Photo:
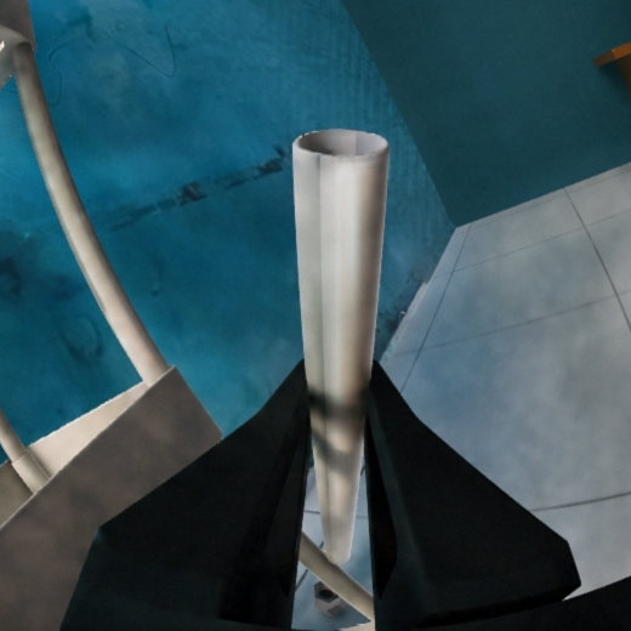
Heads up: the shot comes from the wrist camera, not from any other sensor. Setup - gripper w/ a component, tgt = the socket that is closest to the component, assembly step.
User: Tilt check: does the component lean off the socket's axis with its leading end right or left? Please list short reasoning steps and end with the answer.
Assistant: Leading end at [337, 553]
50 mm back along its center line: [337, 533]
If it were straight, that would be at [344, 525]
The difference has a component of 6.3 px left
At about 1.92 px/mm, that's 6.3 / 1.92 = 3.3 mm
Its back end leans asin(3.3 / 50) = 4° that way, so its leading end points right
So: Right

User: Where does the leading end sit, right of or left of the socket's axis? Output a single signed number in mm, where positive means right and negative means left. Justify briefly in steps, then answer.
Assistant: Leading end at [337, 553], socket at [327, 590]
Gap along the axis ≈ 145.5 mm
Pushed straight in, it lands at [327, 598]
Its miss has a component of 0.2 px left
Scale that way ≈ 1.09 px/mm
Offset = 0.2 / 1.09 = 0.2 mm
So: -0.2

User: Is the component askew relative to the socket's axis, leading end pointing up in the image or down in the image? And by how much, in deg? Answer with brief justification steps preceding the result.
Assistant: Leading end at [337, 553]
50 mm back along its center line: [337, 533]
If it were straight, that would be at [344, 525]
The difference has a component of 8.5 px down in the image
At about 1.62 px/mm, that's 8.5 / 1.62 = 5.2 mm
Its back end leans asin(5.2 / 50) = 6° that way, so its leading end points up in the image
So: 6° up

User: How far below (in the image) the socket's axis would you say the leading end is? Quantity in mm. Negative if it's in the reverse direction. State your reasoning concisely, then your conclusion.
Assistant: Leading end at [337, 553], socket at [327, 590]
Gap along the axis ≈ 145.5 mm
Pushed straight in, it lands at [327, 598]
Its miss has a component of 8.4 px down in the image
Scale that way ≈ 0.93 px/mm
Offset = 8.4 / 0.93 = 9.0 mm
So: 9.0
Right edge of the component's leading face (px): [350, 553]
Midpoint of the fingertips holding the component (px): [339, 375]
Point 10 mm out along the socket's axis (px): [328, 588]
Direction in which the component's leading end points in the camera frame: [-0.02, 0.85, 0.53]
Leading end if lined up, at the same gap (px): [338, 541]
